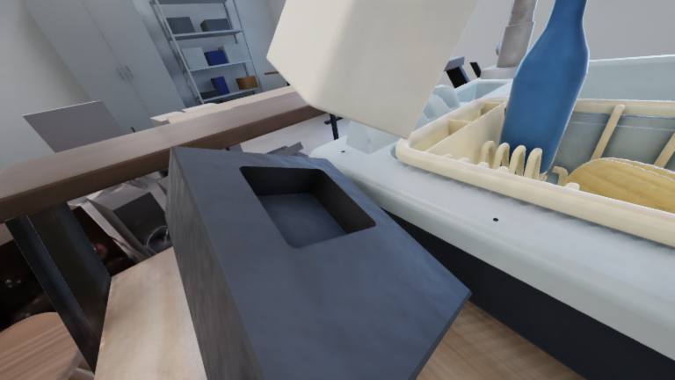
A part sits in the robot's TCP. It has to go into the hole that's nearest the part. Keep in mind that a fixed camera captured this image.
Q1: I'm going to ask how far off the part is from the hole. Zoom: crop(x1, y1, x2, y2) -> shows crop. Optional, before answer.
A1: crop(120, 0, 500, 380)
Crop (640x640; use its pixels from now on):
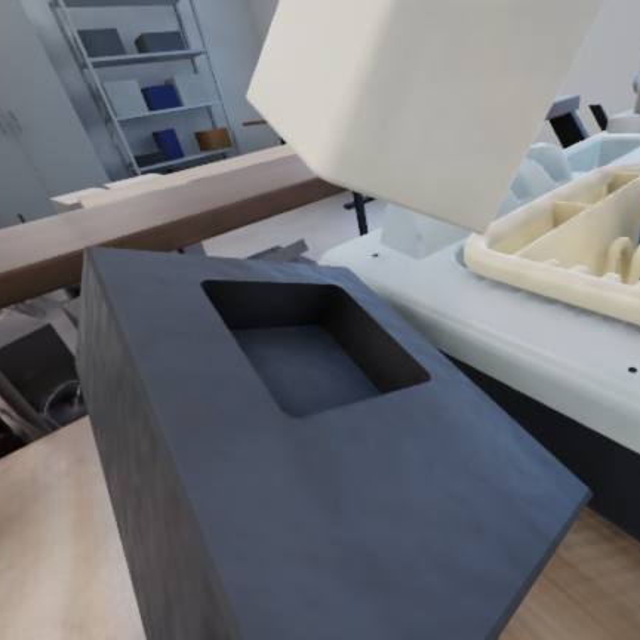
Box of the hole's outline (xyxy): [196, 279, 435, 421]
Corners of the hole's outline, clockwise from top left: [196, 279], [338, 284], [435, 379], [288, 421]
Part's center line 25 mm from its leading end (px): [436, 8]
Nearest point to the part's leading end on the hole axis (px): [388, 182]
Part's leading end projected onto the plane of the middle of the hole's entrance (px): [301, 323]
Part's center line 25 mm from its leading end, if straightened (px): [432, 7]

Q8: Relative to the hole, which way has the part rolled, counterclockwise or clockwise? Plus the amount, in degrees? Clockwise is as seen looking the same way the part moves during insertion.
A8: Clockwise, 9 degrees

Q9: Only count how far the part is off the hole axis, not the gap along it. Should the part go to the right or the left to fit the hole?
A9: It should go to the right.

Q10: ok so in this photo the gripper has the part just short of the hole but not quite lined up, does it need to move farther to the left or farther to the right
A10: farther to the right

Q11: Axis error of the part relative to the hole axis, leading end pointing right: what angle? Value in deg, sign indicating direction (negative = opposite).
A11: -1

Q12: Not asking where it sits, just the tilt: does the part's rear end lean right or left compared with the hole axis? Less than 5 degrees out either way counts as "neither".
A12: neither
